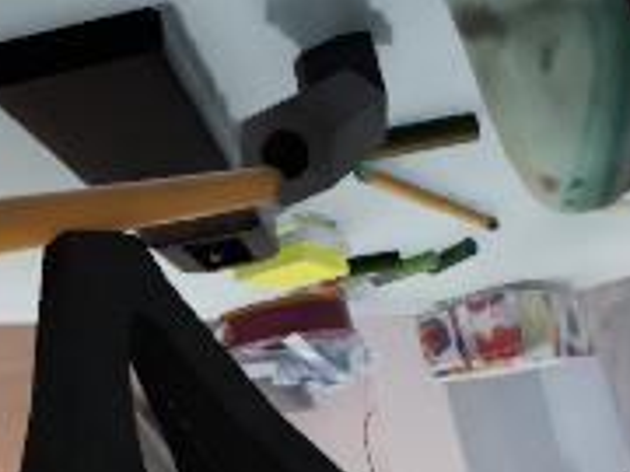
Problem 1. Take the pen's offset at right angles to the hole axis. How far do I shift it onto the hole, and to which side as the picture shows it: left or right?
2 mm to the left

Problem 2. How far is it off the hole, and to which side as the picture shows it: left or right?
2 mm to the right

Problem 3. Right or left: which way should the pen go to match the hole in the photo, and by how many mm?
Left, 2 mm

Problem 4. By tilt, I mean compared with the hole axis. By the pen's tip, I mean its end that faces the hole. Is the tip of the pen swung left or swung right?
It's swung right.

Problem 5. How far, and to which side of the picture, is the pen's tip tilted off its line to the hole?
8° to the right

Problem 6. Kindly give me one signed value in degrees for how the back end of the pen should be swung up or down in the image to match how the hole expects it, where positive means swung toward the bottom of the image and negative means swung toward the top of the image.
+10°

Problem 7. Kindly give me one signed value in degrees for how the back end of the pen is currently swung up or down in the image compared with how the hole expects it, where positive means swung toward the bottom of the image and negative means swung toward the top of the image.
-10°

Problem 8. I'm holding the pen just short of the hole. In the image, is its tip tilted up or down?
Down

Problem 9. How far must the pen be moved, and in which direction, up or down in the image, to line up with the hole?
3 mm up
